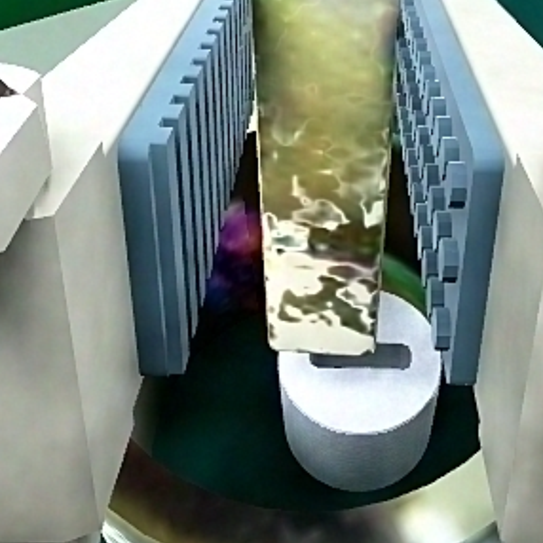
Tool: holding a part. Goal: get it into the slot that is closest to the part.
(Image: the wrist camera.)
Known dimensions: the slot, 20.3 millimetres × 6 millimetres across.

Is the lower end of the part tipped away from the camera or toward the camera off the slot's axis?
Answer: toward
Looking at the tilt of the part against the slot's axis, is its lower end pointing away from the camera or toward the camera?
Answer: toward
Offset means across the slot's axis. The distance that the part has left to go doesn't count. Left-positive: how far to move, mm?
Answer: -7 mm
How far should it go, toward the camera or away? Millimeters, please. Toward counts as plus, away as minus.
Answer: -6 mm
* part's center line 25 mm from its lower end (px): x=323, y=248
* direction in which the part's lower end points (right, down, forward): [-0.02, 0.77, 0.64]
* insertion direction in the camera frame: [-0.01, 0.67, 0.74]
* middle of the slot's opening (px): x=360, y=355
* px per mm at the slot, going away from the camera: 4.5
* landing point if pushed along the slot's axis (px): x=323, y=380
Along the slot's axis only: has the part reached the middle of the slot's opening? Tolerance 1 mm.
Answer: no
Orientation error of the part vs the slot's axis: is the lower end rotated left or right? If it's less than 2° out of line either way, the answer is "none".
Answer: none
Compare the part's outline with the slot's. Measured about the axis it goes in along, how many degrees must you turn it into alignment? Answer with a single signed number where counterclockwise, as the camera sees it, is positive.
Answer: +2 degrees
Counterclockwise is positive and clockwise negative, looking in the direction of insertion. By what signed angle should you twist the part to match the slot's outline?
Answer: +2°
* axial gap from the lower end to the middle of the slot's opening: 13 mm
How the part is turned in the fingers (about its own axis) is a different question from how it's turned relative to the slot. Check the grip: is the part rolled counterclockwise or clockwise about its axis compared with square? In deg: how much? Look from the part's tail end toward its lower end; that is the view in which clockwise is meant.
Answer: 3° clockwise
